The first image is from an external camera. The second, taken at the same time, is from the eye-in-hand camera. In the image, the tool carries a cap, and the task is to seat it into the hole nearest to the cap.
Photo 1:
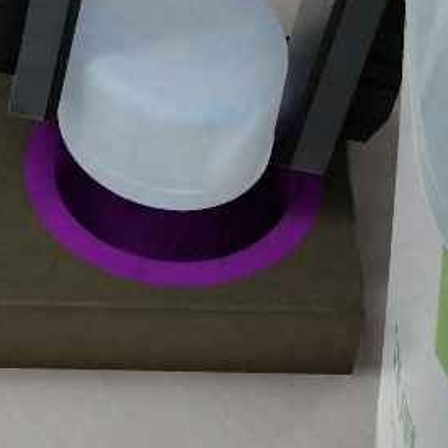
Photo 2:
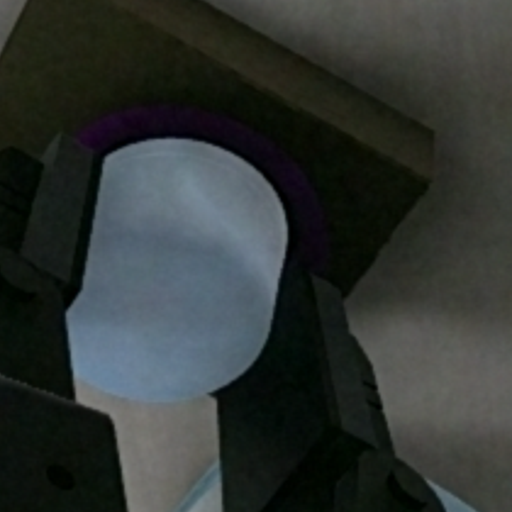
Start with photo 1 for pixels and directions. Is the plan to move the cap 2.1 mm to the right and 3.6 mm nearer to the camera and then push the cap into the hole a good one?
No. Tilt the cap's rear end 7.9 deg to the left, pivoting on its leading end. Then make that move, and guide it straight in.
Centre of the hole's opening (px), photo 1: (174, 168)
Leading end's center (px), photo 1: (164, 125)
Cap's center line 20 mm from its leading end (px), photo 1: (193, 34)
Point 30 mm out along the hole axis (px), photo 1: (189, 28)
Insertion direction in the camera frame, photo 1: [-0.06, 0.66, 0.75]
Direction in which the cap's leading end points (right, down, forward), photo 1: [-0.20, 0.64, 0.74]
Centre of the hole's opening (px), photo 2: (182, 234)
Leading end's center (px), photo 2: (176, 229)
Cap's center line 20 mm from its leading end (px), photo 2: (162, 323)
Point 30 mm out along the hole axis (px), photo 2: (134, 361)
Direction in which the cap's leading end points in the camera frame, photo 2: [0.06, -0.46, 0.89]
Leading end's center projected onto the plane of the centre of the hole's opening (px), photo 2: (184, 210)
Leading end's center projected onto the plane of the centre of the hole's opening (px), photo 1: (162, 148)
